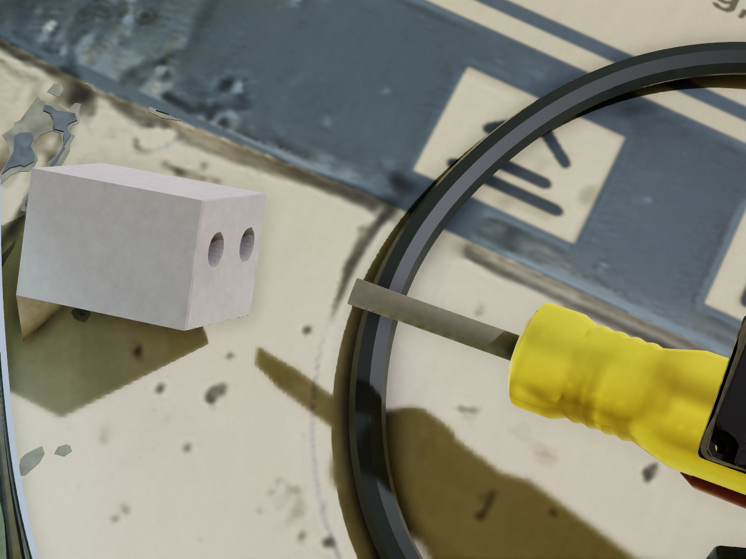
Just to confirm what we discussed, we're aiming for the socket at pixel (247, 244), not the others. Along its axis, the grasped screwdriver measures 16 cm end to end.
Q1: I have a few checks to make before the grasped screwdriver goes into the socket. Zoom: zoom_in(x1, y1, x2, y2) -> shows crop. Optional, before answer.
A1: zoom_in(180, 110, 500, 430)
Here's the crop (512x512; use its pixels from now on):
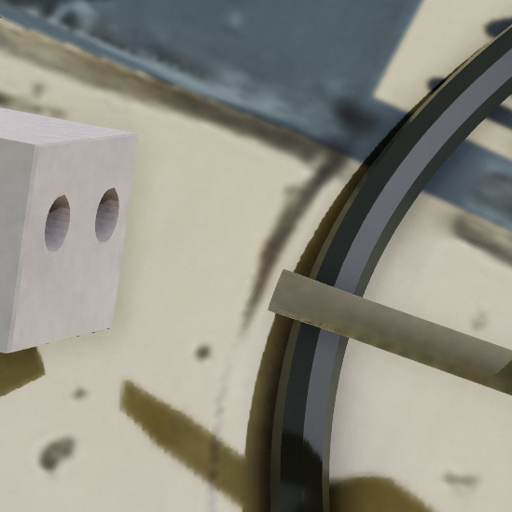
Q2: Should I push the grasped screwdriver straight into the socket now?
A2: Not yet. Tilt the grasped screwdriver's tail end 7 degrees toward the top of the picture and 4 degrees away from the viewer, pivoting on its leading end. Shift the grasped screwdriver 5.8 mm toward the top of the picture and 5.0 mm toward the viewer. Then push it straight in.
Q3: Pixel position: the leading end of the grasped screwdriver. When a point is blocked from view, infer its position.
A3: (275, 289)
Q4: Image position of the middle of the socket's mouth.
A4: (107, 216)
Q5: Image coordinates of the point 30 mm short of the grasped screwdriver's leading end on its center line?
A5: (456, 353)
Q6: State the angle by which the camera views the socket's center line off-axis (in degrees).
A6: 67 degrees
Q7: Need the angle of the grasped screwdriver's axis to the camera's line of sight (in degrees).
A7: 67 degrees
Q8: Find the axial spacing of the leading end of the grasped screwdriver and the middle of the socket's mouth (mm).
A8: 26.6 mm
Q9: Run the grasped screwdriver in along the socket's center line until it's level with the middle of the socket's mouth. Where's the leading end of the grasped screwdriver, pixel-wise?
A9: (112, 256)
